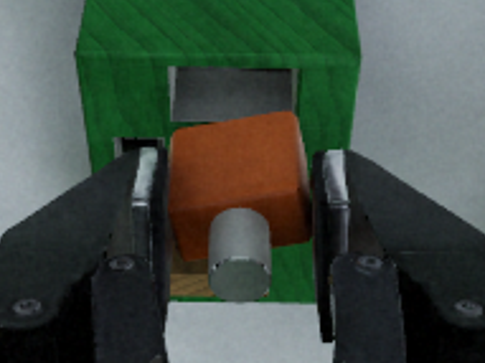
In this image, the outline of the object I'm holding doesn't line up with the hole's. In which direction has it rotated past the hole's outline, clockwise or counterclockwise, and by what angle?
Counterclockwise, 12.4°.

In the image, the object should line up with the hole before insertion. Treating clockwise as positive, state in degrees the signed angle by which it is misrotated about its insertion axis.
-12.4°

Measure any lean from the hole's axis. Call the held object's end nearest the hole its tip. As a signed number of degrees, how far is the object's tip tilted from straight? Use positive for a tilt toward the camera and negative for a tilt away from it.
-11.7°

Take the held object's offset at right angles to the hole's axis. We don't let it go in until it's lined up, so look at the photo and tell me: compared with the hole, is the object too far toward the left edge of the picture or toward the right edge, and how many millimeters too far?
Toward the right edge, 1 mm

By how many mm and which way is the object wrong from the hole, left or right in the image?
1 mm right

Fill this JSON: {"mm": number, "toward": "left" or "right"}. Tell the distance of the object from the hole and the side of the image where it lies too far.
{"mm": 1, "toward": "right"}

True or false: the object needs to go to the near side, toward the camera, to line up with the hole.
False

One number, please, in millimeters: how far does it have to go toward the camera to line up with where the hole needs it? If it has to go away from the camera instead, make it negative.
-4 mm

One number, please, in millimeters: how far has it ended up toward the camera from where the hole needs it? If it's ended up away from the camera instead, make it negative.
+4 mm

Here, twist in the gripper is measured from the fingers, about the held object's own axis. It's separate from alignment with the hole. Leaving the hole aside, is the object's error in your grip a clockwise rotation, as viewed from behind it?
No

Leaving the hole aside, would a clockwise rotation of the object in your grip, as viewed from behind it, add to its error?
No

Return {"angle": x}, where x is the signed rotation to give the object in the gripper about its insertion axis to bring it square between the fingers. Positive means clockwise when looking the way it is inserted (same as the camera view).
{"angle": 12.3}
